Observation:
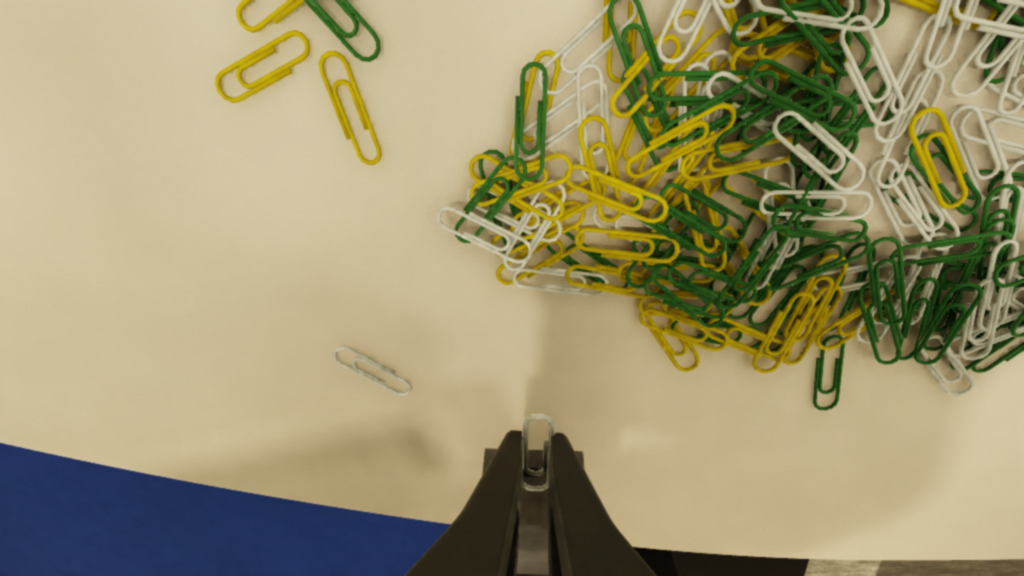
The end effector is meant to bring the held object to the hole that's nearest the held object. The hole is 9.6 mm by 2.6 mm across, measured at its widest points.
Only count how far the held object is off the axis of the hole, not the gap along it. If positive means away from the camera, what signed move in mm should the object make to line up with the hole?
+6.4 mm

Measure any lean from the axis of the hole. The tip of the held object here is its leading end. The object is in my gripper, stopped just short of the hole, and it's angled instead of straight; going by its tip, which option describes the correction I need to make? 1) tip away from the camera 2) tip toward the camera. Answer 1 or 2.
1

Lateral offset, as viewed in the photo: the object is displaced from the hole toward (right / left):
Right
